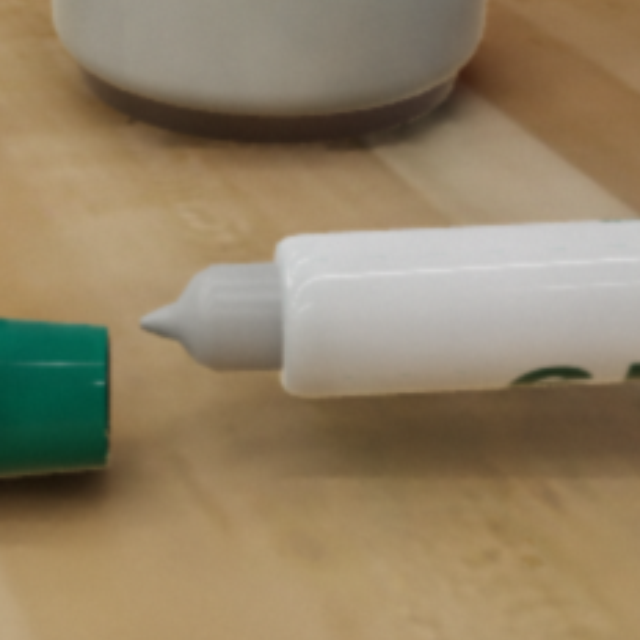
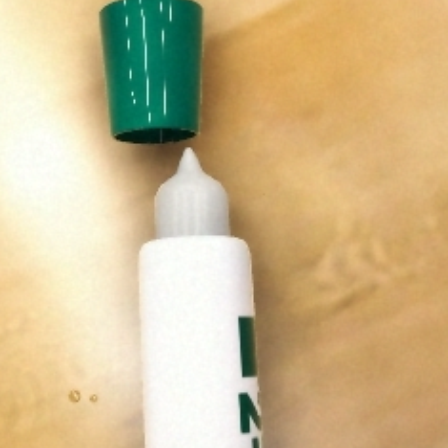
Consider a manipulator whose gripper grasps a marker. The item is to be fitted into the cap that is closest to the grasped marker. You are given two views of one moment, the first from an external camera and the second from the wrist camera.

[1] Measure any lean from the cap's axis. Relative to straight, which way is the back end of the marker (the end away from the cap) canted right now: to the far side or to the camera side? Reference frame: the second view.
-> Camera side

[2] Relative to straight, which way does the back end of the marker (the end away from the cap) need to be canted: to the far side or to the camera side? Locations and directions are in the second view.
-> Far side

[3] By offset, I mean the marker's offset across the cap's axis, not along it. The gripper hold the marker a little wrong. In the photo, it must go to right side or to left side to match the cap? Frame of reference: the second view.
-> Left side

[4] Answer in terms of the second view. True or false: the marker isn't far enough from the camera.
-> True

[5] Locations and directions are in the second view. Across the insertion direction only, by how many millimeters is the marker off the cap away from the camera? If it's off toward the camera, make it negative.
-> -5.9 mm
